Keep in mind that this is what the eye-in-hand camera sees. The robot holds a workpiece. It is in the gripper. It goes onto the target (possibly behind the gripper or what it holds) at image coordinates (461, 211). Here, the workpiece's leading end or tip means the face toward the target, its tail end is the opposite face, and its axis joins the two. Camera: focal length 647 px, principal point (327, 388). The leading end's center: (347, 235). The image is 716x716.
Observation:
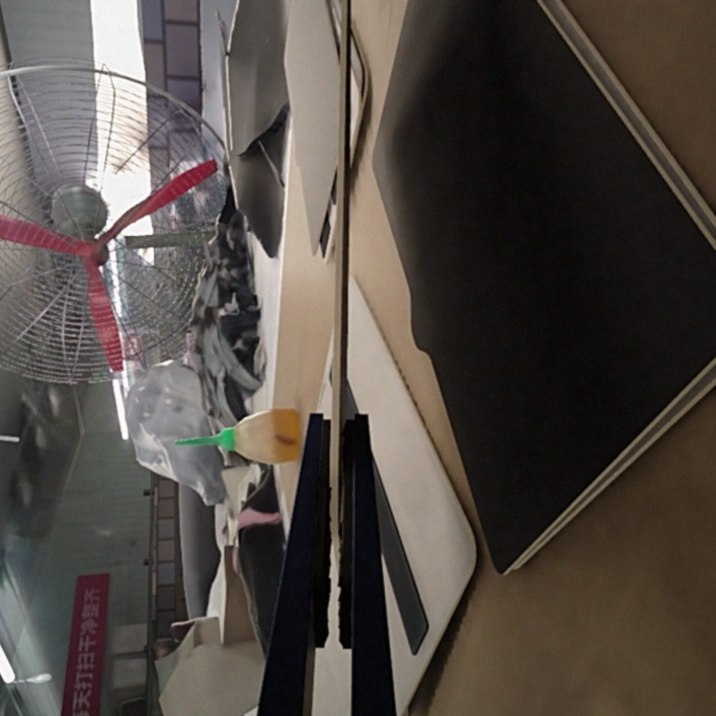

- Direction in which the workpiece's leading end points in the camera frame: [1.00, 0.01, -0.04]
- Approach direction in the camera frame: [0.98, -0.03, 0.21]
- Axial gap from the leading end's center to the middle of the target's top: 52.6 mm
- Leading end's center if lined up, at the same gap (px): (347, 209)
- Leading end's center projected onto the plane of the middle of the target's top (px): (461, 237)
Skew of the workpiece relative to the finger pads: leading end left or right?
Right
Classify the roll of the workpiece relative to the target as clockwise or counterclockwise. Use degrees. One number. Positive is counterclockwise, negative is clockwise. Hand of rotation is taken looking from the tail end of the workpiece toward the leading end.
-13.3
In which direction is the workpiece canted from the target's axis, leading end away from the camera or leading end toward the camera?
Toward
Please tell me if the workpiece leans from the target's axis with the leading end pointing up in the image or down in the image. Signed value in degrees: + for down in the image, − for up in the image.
-1.2
